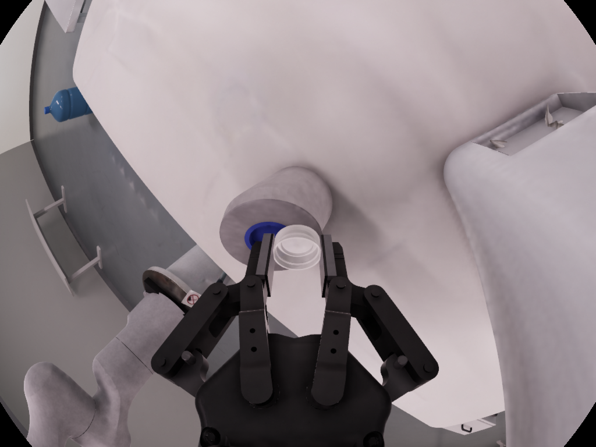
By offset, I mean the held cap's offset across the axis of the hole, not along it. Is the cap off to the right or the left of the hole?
It's off to the right.
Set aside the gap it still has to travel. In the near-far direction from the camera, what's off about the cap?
It's too near the camera.
